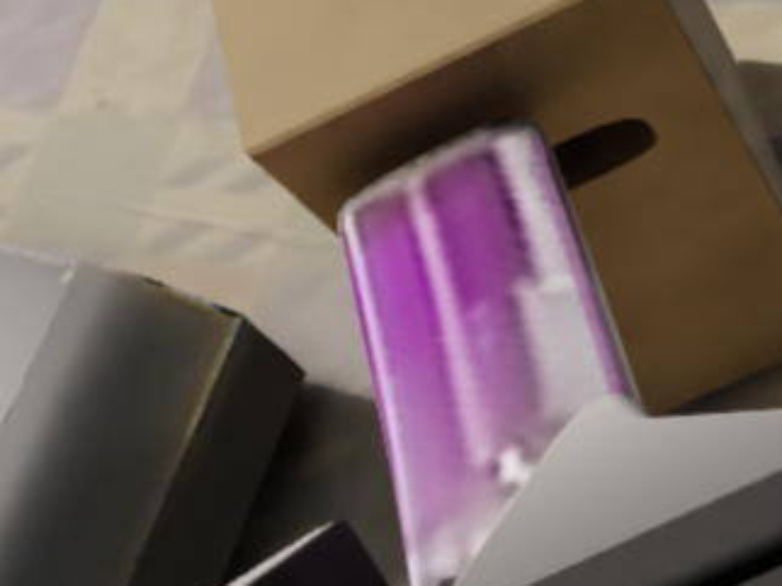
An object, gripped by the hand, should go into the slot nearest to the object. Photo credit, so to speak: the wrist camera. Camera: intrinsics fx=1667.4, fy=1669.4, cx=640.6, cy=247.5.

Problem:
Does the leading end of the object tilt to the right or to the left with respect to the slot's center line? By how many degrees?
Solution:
right, 1°

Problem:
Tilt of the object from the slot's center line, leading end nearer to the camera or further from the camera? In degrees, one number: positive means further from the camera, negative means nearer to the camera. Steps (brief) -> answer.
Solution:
If it were straight, the object would be seen about 55° from end-on
It's seen about 43° from end-on
Its tail end leans 55 - 43 = 12° nearer to the camera, so its leading end points further from the camera
Answer: 12

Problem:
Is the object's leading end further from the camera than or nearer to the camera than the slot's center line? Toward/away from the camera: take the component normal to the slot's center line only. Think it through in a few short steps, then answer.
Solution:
Leading end at [439, 174], slot at [549, 174]
Gap along the axis ≈ 3.7 mm
Pushed straight in, it lands at [430, 146]
Its miss has a component of 62.1 px nearer to the camera
Scale that way ≈ 5.42 px/mm
Offset = 62.1 / 5.42 = 11.5 mm
Answer: nearer
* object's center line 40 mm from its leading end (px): [515, 483]
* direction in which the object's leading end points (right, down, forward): [-0.25, -0.69, 0.68]
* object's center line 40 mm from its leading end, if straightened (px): [542, 528]
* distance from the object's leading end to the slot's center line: 15.9 mm
